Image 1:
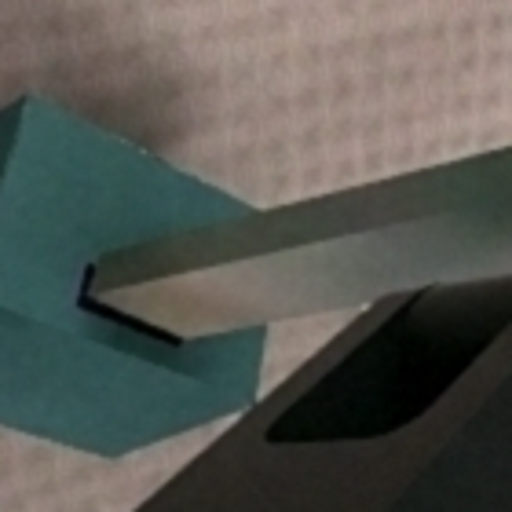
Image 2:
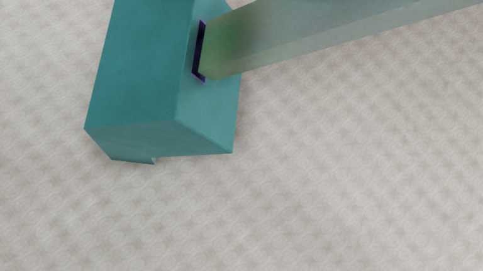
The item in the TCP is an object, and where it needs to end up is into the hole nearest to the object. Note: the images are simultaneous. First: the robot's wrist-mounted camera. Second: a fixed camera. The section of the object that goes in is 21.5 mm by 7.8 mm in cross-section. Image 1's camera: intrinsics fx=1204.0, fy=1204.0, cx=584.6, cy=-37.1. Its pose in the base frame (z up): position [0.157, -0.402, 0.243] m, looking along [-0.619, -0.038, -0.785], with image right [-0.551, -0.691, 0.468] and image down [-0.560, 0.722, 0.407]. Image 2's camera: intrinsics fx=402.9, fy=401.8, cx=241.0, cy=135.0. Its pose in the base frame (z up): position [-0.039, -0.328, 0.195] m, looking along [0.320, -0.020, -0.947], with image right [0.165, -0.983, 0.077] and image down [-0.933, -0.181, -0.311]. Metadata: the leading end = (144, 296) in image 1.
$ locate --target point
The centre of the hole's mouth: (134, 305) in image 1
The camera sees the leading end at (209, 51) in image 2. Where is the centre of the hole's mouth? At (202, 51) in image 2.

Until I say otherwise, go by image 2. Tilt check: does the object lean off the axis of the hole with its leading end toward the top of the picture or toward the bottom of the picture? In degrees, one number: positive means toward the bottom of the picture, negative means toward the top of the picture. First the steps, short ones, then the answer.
Leading end at (209, 51)
50 mm back along its center line: (334, 6)
If it were straight, that would be at (344, 24)
The difference has a component of 18.7 px toward the top of the picture
At about 3.42 px/mm, that's 18.7 / 3.42 = 5.5 mm
Its back end leans asin(5.5 / 50) = 6° that way, so its leading end points toward the bottom of the picture
Final answer: 6

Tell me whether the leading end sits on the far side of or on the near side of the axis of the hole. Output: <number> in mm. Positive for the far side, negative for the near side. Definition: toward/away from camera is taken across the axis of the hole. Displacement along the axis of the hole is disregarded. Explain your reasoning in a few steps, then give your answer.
Image 2: leading end at (209, 51), hole at (202, 51)
Image 1: leading end at (144, 296), hole at (134, 305)
Let g be the gap along the axis, d the offset away from image 2's camera, and s the offset downward in image 2
s ≈ 0.5 mm
In image 2 it looks 2.5 mm out along the axis: 0.84 g + 0.54 d = 2.5
In image 1 it looks -0.7 mm across the axis (down is positive): -1.0 d + 0.08 s = -0.7
Solving: g = 2.5 mm, d = 0.7 mm
Final answer: 0.7

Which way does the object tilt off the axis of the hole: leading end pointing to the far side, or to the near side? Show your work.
If it were straight, the object would be seen about 59° from end-on
It's seen about 51° from end-on
Its back end leans 59 - 51 = 8° to the near side, so its leading end points to the far side
Final answer: Far side
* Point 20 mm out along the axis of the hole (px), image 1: (209, 271)
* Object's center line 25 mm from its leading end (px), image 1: (234, 276)
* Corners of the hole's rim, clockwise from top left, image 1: (86, 261), (188, 304), (180, 348), (75, 307)
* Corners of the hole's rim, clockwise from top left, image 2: (199, 19), (212, 31), (204, 82), (191, 72)
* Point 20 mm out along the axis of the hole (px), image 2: (250, 41)
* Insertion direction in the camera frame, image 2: [-0.88, 0.07, 0.48]
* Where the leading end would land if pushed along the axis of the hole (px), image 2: (203, 52)
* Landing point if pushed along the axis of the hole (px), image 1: (135, 301)

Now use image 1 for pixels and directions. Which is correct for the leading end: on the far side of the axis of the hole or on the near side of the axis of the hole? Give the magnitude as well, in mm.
0.6 mm to the far side

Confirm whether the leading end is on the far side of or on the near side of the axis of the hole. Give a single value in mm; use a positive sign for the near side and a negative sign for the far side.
-0.6
